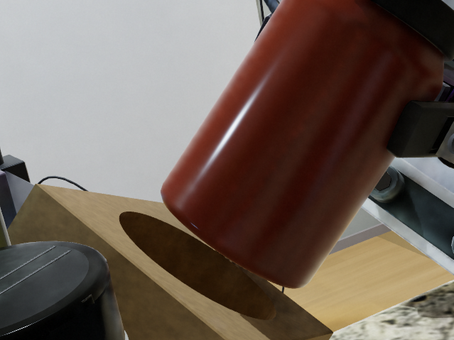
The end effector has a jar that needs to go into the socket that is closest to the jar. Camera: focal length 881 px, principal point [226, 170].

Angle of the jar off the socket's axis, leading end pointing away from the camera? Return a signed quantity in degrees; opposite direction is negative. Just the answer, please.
0

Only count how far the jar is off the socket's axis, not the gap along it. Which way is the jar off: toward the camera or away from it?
Away from the camera, 15 mm.

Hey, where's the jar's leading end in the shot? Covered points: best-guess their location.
[230, 241]

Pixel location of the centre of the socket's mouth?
[198, 263]

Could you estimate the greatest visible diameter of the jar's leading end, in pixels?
167 px

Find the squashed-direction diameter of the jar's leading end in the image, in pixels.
32 px

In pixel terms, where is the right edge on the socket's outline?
[276, 314]

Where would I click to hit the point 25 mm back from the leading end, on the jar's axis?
[263, 190]

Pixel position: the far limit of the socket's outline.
[210, 247]

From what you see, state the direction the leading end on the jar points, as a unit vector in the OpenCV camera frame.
[-0.55, 0.83, 0.13]

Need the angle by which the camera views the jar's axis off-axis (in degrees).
79 degrees

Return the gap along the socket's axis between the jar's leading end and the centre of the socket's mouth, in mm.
11 mm

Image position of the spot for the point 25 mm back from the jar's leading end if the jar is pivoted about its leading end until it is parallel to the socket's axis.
[263, 190]

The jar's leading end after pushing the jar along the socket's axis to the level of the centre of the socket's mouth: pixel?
[215, 263]
